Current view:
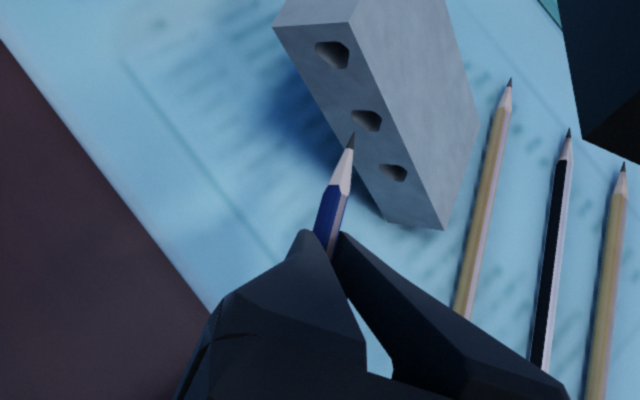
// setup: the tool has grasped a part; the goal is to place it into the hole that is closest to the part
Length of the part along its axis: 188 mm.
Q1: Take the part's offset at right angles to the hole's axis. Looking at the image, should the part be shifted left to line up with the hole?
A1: No
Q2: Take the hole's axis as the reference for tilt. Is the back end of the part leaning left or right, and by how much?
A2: Right, 8°
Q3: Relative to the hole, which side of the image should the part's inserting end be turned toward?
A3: Right
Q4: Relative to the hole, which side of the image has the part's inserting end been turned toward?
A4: Left
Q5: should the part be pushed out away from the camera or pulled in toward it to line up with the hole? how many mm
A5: pulled in toward the camera, 1.8 mm
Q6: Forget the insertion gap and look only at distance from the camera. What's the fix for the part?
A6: Move it toward the camera.
